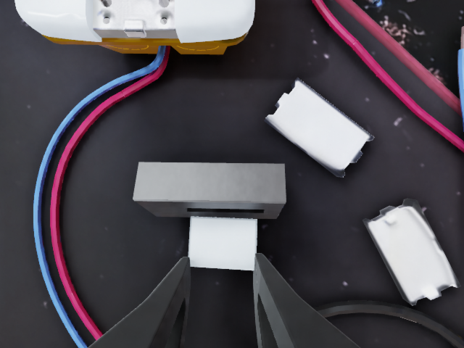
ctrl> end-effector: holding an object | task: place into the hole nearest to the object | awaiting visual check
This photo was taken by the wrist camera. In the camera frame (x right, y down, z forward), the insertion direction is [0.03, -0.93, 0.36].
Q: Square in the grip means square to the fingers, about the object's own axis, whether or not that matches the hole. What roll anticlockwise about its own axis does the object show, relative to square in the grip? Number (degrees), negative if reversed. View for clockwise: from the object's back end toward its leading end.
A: 8
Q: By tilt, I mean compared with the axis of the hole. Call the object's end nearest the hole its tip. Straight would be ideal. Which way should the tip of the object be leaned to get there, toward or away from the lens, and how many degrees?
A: Away from the lens, 13°
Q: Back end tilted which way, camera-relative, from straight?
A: Away from the camera.
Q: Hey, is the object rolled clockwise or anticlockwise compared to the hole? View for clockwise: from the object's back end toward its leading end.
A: Anticlockwise
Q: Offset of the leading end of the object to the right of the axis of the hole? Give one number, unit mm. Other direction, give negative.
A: -0.2
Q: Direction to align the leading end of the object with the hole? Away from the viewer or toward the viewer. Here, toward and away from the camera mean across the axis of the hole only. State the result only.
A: Toward
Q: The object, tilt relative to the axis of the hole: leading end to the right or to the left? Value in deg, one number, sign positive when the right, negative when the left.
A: 0
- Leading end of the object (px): [223, 217]
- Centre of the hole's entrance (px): [224, 210]
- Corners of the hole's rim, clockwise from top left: [184, 208], [264, 209], [263, 213], [187, 211]
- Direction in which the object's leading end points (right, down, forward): [0.04, -0.99, 0.14]
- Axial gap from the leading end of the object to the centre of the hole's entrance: 1.6 mm
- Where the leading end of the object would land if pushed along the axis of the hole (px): [223, 213]
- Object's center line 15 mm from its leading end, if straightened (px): [222, 255]
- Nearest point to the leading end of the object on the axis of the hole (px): [224, 214]
